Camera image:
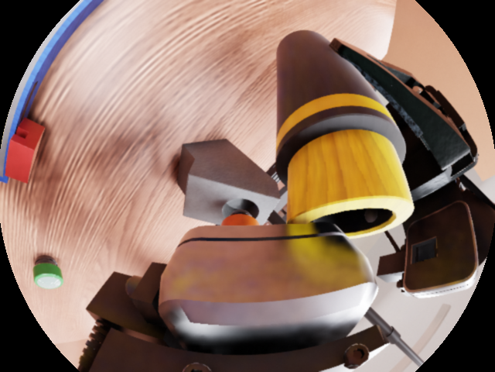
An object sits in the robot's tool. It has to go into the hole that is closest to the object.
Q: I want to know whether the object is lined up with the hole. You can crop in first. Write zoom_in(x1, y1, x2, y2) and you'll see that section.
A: zoom_in(170, 160, 270, 260)
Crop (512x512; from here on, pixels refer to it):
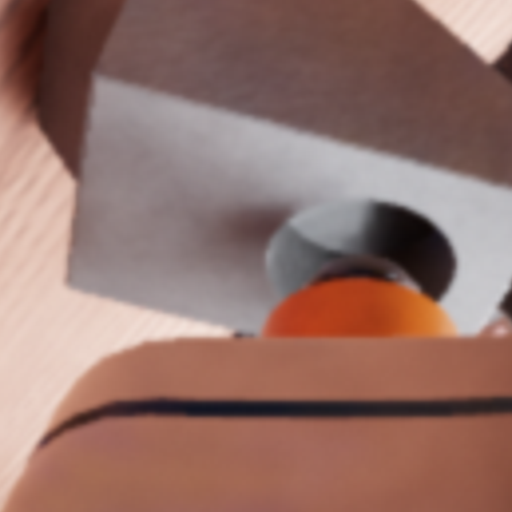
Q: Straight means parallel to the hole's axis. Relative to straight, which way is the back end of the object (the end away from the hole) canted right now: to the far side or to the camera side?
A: Camera side
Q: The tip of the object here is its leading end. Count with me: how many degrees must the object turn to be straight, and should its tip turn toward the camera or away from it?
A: 6 degrees, toward the camera.
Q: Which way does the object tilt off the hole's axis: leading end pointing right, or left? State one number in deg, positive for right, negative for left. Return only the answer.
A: 0
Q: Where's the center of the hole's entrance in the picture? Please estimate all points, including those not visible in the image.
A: (361, 268)
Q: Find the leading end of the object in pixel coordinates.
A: (360, 293)
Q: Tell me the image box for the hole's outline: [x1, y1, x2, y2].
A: [266, 199, 455, 326]
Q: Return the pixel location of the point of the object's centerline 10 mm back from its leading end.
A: (360, 335)
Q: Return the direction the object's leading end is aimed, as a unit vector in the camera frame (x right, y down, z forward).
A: [-0.02, -0.55, 0.84]
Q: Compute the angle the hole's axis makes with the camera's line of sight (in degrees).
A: 48°
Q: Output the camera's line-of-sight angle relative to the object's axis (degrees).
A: 43°
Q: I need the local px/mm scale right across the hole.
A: 5.7
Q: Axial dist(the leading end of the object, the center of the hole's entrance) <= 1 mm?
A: No
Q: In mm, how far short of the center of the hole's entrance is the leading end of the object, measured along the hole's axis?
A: 5.7 mm
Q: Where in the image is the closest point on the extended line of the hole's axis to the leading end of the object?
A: (360, 292)
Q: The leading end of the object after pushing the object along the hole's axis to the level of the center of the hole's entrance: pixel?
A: (361, 268)
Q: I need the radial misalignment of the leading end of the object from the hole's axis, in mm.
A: 0.1 mm
